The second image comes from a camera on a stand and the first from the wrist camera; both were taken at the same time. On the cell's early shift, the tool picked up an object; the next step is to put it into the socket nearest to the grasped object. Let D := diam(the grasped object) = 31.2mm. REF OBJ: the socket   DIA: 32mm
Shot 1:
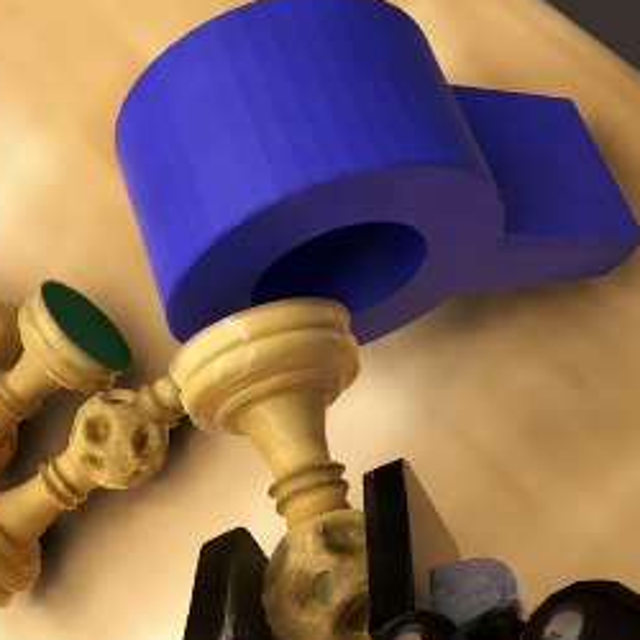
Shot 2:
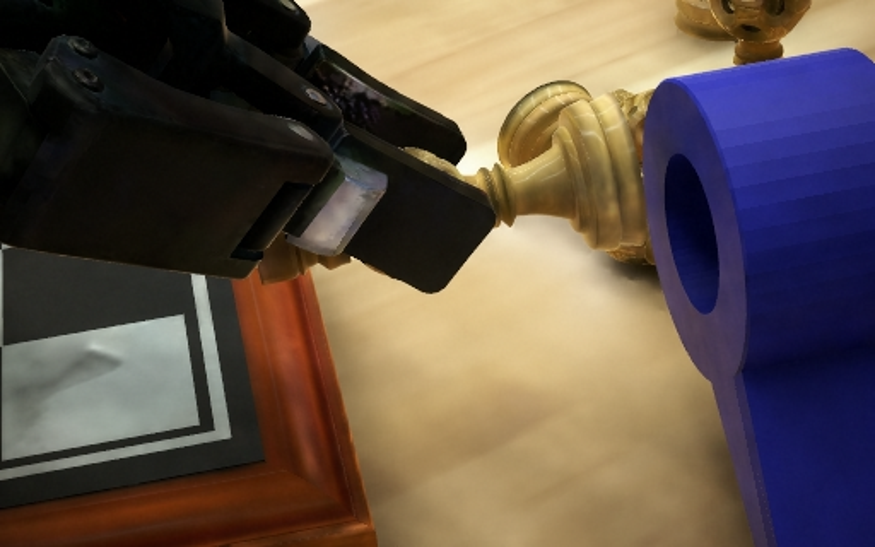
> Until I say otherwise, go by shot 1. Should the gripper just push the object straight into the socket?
No. Tilt the object's rear end 4° nearer to the camera, pivoting on its leading end. Move the object 16.6 mm to the right and 3.7 mm further from the camera. Then slide it straight in.
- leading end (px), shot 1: (260, 345)
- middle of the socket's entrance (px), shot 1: (339, 277)
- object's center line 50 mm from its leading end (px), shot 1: (359, 635)
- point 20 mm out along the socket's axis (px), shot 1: (378, 377)
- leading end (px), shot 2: (623, 169)
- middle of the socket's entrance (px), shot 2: (690, 234)
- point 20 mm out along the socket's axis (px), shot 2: (592, 252)
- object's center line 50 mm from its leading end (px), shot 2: (378, 224)
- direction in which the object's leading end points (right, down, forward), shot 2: [0.97, -0.22, 0.09]
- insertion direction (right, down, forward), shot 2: [0.97, -0.18, 0.15]
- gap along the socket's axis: 8.8 mm
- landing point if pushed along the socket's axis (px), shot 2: (665, 161)
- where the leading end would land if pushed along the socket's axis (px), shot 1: (245, 300)

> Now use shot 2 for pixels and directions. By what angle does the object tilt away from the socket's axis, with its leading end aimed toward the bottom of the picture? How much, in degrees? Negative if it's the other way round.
-2

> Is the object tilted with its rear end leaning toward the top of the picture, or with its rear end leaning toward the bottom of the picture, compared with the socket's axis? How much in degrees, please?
down, 2°
